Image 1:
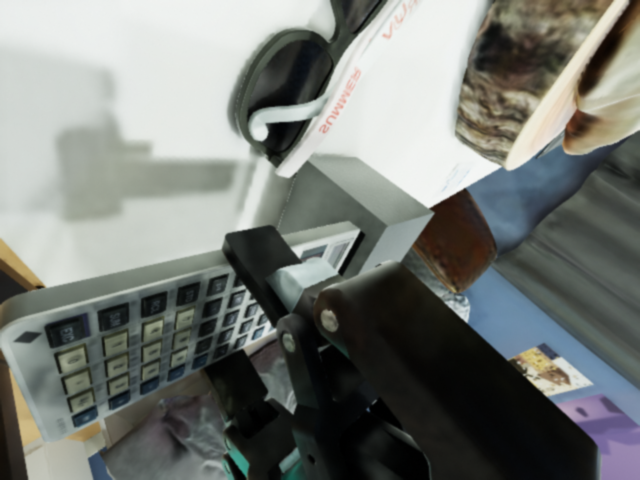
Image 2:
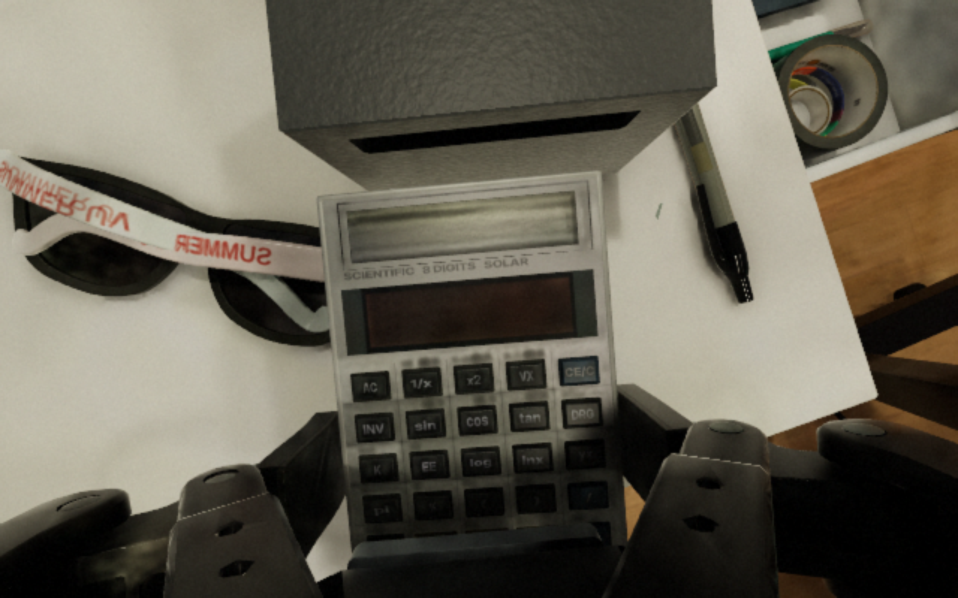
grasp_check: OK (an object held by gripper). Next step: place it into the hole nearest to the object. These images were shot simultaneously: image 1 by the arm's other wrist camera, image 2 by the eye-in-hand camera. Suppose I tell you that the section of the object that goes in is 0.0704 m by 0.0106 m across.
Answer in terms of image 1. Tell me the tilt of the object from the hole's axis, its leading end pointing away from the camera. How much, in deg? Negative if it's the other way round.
0

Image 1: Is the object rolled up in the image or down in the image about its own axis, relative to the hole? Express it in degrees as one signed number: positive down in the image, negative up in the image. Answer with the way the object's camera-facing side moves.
0

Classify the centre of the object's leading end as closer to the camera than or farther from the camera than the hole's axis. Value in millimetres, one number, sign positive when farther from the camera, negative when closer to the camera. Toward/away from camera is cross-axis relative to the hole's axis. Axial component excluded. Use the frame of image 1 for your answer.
-11

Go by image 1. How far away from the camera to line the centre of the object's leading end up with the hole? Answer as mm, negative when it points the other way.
+11

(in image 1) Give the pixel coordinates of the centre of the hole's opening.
(335, 270)

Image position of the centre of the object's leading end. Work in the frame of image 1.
(330, 269)

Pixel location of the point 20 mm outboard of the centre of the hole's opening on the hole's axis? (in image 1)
(313, 278)

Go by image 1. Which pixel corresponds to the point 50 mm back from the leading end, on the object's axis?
(262, 296)

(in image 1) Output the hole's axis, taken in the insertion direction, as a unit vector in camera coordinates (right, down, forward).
[0.69, -0.19, 0.69]

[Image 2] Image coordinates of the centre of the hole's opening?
(492, 133)

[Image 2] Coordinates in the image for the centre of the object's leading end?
(458, 186)

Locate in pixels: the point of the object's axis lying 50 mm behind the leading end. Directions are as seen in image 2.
(474, 380)

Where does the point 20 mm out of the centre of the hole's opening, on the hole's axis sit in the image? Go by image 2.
(499, 210)

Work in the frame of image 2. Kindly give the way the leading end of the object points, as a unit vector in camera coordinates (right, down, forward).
[-0.08, -1.00, -0.04]

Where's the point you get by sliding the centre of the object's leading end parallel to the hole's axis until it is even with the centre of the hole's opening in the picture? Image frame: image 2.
(453, 132)

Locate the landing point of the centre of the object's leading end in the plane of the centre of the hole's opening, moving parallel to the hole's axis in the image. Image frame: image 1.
(345, 264)

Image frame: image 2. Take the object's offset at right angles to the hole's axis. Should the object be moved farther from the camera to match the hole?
Yes
